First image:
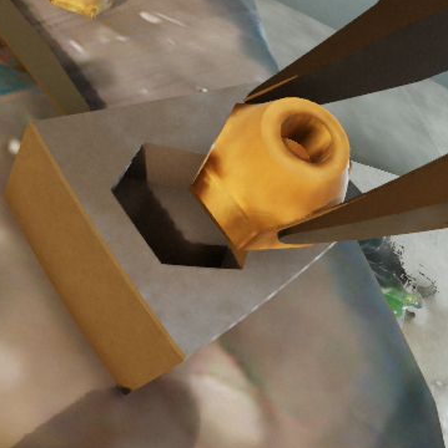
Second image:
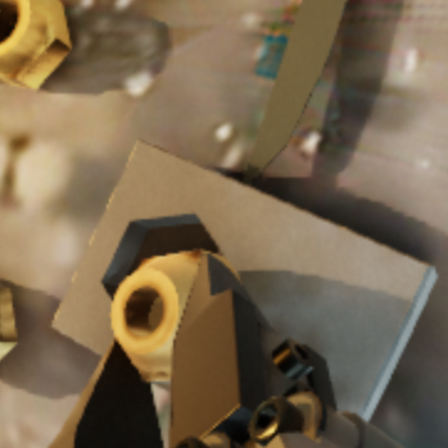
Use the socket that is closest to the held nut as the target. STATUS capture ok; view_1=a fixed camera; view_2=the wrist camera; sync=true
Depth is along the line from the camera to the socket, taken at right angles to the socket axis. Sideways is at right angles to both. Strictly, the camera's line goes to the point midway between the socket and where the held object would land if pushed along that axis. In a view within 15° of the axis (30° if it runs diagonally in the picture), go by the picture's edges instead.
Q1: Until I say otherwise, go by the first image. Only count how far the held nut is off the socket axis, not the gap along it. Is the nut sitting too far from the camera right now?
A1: Yes
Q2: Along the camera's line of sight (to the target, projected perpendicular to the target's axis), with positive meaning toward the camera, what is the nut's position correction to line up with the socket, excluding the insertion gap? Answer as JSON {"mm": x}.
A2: {"mm": 10.9}
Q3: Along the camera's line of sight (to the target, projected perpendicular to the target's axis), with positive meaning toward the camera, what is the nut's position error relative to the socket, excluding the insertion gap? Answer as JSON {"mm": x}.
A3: {"mm": -10.9}
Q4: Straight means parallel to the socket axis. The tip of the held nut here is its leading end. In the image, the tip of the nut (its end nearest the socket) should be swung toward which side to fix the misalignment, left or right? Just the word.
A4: left
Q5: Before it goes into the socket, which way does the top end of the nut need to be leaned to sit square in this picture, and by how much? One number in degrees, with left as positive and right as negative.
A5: -2°
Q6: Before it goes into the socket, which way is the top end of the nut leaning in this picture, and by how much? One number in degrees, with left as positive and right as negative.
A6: 2°
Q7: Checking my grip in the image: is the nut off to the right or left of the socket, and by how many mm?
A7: Right, 8.0 mm
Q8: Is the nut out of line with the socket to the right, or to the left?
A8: right
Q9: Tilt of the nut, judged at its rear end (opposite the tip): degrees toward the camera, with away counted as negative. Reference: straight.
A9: 18°
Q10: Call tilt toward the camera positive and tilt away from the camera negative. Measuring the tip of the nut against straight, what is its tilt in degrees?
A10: -18°
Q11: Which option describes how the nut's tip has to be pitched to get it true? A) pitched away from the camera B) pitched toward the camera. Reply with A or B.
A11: B
